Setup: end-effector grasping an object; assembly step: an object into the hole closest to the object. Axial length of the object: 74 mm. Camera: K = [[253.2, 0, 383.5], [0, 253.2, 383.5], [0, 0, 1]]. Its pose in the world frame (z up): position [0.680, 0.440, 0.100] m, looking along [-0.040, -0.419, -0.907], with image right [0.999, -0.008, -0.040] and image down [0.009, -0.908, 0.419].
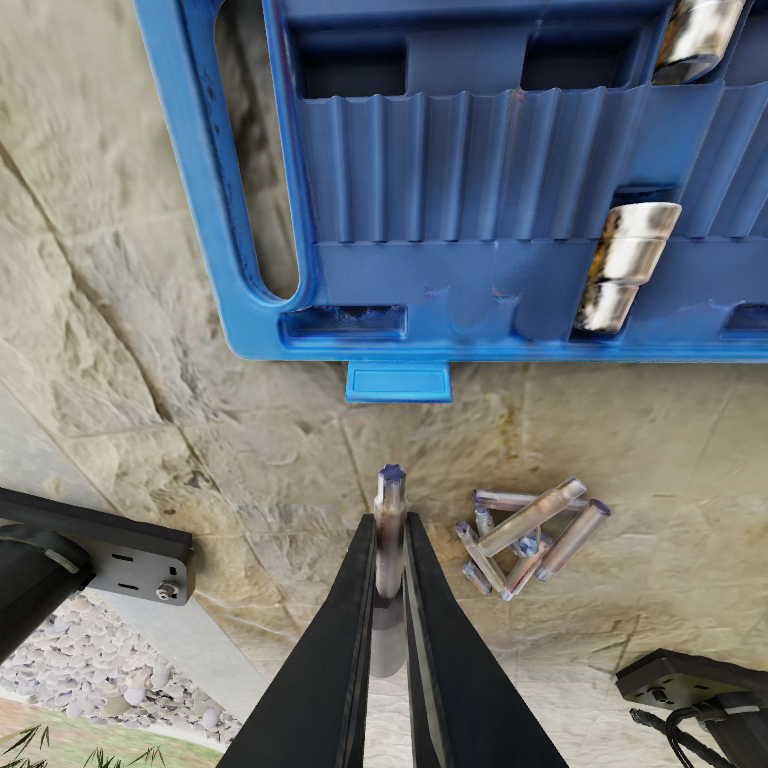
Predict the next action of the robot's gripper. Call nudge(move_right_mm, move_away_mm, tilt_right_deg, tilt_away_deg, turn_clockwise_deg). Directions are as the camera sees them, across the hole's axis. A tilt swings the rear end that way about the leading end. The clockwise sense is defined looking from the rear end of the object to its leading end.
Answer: nudge(-3.0, -1.6, -1, 6, 0)
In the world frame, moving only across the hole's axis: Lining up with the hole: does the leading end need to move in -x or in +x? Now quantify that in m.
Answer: -x, 0.003 m
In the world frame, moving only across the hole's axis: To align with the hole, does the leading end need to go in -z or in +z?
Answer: +z
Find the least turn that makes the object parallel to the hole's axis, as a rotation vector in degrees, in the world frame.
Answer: [-6, 0, 1]
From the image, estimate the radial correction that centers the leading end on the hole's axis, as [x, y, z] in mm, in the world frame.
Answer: [-2.9, 0.0, 1.8]
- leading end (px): (387, 585)
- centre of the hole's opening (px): (381, 591)
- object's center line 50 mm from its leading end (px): (390, 520)
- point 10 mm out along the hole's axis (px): (380, 577)
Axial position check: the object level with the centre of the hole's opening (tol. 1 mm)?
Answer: yes
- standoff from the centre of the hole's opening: 0.001 m
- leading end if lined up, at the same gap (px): (381, 590)
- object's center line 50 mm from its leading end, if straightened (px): (387, 506)
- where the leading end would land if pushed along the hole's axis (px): (387, 586)
